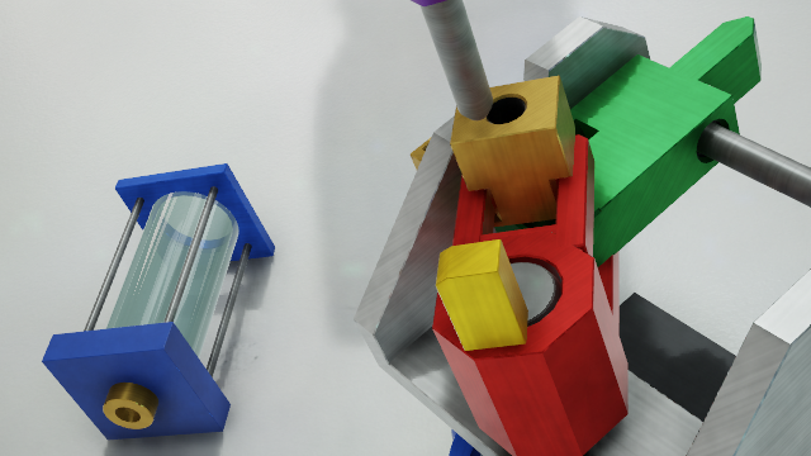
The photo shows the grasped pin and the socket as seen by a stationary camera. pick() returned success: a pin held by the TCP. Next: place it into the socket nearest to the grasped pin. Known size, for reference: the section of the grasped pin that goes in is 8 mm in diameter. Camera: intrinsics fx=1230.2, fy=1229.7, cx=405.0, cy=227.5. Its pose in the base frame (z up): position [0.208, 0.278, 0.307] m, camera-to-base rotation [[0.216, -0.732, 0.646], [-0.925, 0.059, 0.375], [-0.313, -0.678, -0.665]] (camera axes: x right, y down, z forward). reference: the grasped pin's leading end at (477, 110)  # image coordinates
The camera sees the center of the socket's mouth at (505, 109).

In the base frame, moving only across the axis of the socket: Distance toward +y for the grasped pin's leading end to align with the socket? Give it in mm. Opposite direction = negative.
-4.6
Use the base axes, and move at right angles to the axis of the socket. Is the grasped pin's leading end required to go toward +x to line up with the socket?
Yes
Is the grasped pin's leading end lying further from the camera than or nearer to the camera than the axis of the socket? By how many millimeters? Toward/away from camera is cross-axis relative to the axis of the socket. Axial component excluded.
2.0 mm nearer
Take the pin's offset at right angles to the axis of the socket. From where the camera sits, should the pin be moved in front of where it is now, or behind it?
behind
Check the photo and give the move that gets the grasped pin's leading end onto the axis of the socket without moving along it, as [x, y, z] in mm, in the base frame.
[4.1, -4.6, 0.0]
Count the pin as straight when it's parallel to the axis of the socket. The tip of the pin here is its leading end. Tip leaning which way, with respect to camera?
Away from the camera.
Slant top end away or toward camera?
away
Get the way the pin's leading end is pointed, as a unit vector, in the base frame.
[0.34, 0.16, -0.93]
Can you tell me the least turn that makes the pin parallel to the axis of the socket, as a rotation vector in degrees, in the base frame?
[-10, 20, 0]
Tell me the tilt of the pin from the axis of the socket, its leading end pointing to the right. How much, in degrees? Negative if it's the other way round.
-1.1
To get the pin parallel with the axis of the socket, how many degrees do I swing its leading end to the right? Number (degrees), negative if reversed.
1.1
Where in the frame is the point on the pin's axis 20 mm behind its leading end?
(462, 64)
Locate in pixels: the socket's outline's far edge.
(500, 97)
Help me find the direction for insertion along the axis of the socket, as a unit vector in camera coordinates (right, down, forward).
[0.31, 0.68, 0.66]
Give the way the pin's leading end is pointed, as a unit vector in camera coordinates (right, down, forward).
[0.21, 0.39, 0.90]
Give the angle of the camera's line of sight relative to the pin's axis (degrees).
29.9
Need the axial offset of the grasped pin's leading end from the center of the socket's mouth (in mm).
3.7
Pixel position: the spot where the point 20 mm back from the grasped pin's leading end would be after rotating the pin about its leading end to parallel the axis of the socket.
(451, 40)
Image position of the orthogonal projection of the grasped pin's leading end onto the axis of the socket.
(500, 96)
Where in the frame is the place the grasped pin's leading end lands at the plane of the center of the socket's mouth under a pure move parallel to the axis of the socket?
(482, 123)
